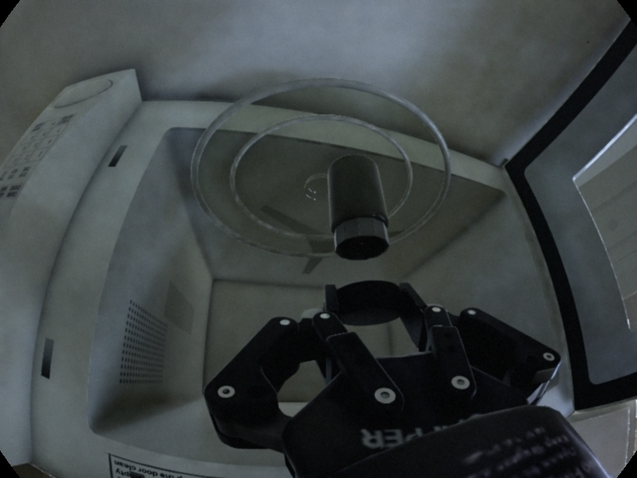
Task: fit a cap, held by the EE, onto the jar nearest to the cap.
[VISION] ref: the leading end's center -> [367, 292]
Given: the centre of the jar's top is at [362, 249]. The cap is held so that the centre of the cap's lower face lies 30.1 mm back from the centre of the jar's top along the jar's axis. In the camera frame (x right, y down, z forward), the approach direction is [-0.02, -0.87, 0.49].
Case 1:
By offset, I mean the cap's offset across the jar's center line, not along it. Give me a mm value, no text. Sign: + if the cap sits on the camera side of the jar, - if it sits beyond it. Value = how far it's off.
-2.7

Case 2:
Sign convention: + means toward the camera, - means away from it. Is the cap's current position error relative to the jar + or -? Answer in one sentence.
The error is -.

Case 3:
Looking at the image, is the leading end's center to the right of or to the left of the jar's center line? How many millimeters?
0.3 mm right

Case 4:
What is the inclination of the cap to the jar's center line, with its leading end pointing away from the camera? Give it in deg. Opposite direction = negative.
3.1

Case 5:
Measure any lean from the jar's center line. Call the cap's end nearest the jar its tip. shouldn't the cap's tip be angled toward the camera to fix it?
yes
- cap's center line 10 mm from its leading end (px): [368, 307]
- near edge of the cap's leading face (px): [366, 279]
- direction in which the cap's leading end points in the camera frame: [0.00, -0.84, 0.54]
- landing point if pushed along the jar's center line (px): [363, 250]
